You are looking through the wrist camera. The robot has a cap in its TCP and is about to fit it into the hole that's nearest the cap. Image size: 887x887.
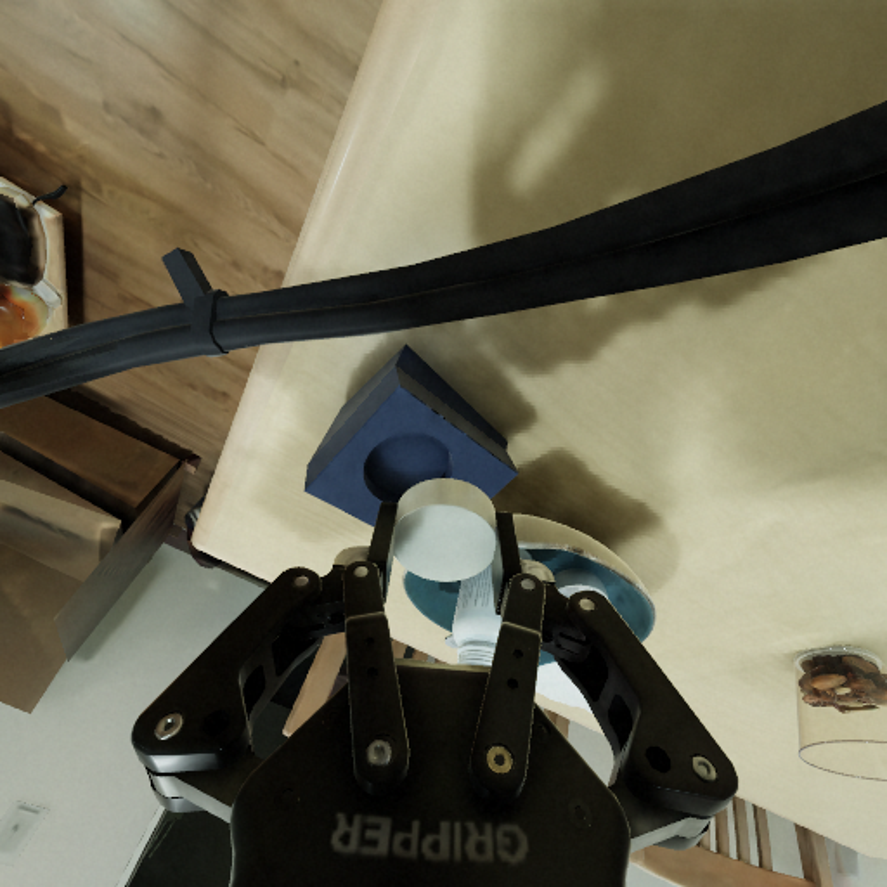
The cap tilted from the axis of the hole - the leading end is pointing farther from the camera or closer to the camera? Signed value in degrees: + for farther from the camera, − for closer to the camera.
3
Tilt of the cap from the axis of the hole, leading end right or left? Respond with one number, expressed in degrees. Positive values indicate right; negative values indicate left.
13
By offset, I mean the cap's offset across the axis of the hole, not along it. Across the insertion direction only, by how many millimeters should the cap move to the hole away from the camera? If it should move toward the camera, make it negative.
-2.8 mm
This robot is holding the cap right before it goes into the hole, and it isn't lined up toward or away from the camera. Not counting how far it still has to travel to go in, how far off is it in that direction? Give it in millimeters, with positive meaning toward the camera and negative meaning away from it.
-2.8 mm
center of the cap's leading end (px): (445, 518)
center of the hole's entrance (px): (409, 471)
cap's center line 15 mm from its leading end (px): (444, 543)
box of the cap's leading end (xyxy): [395, 478, 495, 553]
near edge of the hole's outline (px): (399, 434)
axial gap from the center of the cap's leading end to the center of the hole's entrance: 35.7 mm
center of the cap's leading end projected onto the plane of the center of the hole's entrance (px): (432, 470)
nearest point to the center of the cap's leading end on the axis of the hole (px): (418, 519)
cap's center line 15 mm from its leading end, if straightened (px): (452, 542)
